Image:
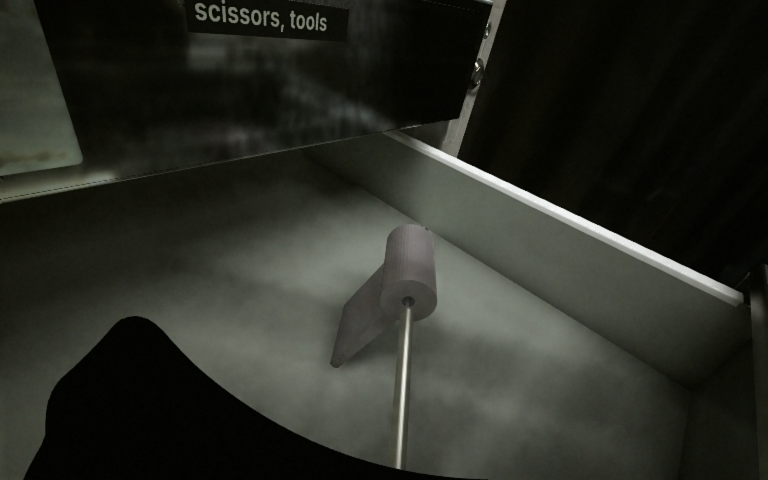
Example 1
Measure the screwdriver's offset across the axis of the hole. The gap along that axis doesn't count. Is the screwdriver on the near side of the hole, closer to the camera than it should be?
Yes
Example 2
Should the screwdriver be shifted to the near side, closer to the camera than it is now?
No
